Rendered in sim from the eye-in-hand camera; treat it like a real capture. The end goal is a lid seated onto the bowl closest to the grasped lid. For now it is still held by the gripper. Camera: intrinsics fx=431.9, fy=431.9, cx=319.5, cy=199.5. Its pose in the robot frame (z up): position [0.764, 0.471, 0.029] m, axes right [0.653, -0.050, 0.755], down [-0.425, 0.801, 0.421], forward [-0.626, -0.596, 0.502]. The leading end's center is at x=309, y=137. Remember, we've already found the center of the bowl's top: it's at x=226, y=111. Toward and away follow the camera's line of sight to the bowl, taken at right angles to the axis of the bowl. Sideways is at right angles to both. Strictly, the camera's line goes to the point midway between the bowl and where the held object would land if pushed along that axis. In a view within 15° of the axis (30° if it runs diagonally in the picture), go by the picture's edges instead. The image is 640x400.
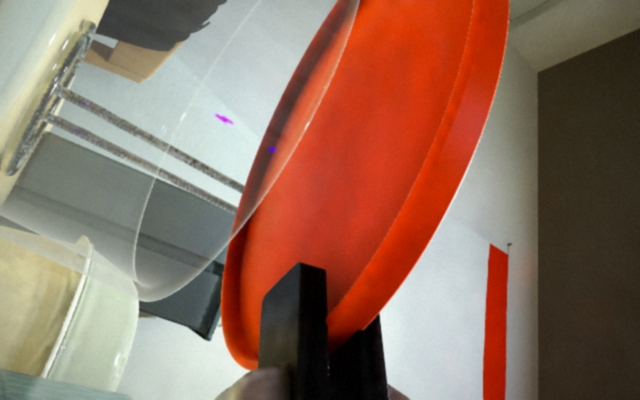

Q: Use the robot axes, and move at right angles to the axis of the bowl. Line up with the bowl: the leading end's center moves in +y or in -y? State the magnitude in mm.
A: -y, 15.2 mm

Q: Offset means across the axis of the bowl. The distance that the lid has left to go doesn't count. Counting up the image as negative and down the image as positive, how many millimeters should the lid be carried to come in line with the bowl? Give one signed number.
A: +7.9 mm

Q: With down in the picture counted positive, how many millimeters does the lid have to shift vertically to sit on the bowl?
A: 7.9 mm

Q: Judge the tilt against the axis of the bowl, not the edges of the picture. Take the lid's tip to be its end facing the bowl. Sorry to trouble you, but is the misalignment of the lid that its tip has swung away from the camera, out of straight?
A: Yes

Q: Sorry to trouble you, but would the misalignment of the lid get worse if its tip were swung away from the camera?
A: Yes

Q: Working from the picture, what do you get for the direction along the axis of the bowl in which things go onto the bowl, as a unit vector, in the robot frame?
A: [0.00, 0.00, -1.00]

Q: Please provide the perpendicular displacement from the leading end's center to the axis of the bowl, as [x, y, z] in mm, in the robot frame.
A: [-23.6, -15.2, 0.0]

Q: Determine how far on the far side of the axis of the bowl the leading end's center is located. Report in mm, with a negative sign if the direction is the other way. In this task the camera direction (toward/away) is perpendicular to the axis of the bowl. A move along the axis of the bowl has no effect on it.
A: -26.9

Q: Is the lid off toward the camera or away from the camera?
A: toward the camera

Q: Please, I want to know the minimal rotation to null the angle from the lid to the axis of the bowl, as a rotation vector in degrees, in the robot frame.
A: [2, -11, 0]
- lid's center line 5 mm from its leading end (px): x=320, y=143
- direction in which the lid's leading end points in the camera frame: [-0.86, -0.36, -0.36]
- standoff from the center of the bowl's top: 23.4 mm
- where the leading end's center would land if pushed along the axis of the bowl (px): x=255, y=103
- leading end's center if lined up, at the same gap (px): x=275, y=141
